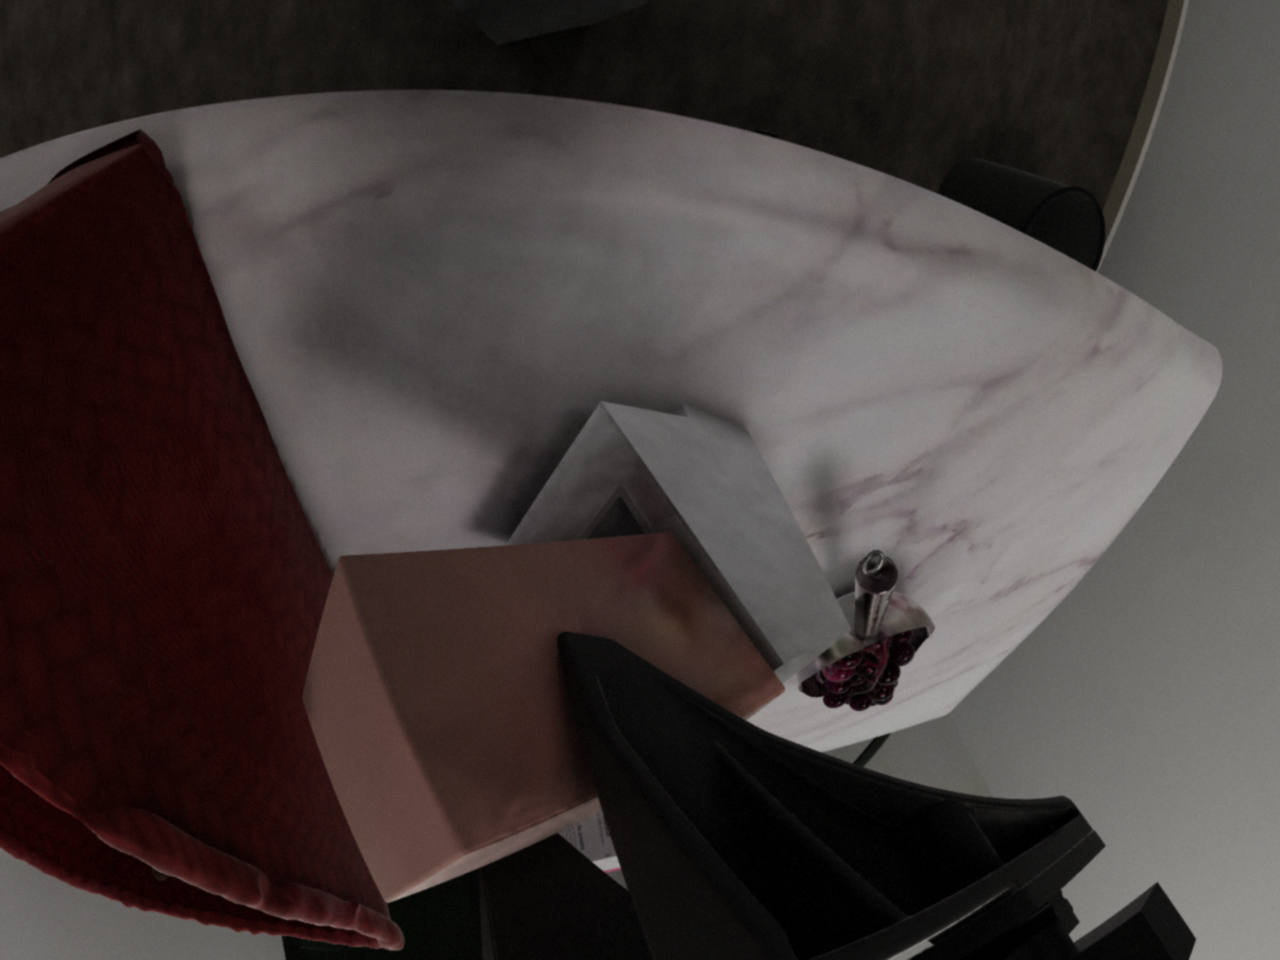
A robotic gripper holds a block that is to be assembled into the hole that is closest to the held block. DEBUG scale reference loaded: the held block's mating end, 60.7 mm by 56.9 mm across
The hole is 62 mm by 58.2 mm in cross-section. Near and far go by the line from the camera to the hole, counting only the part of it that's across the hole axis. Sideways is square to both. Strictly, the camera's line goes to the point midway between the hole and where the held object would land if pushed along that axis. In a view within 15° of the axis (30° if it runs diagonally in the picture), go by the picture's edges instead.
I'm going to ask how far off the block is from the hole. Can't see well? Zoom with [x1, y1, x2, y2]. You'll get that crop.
[310, 230, 1040, 960]
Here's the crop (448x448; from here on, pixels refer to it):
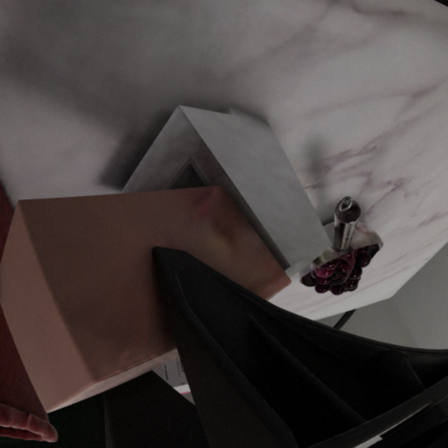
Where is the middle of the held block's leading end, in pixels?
(218, 266)
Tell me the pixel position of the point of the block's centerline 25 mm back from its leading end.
(183, 279)
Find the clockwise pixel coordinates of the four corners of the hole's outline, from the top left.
(190, 162), (250, 254), (182, 310), (138, 229)
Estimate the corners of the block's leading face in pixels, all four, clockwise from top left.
(222, 184), (293, 281), (215, 337), (162, 253)
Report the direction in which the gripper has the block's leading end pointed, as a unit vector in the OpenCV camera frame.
[0.66, 0.01, 0.75]
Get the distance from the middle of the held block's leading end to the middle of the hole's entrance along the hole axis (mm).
1.0
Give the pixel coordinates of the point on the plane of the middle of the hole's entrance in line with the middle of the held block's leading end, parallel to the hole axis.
(220, 266)
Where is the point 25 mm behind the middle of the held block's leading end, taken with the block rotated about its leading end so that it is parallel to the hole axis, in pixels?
(182, 277)
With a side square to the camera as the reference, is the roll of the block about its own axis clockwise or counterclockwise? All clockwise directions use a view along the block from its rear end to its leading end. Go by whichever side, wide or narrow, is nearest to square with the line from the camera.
counterclockwise
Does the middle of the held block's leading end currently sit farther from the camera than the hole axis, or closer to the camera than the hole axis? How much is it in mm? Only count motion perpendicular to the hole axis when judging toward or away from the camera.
19.7 mm closer
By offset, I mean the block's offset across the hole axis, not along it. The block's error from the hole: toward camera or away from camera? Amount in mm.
Toward camera, 19.7 mm.
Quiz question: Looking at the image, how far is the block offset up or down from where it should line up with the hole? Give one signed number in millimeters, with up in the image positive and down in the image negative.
-17.4 mm
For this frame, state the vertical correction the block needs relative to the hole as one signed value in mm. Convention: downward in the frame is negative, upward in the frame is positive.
+17.4 mm
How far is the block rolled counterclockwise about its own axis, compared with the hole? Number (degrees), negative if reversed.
+1
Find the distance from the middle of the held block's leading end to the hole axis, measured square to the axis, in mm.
26.3
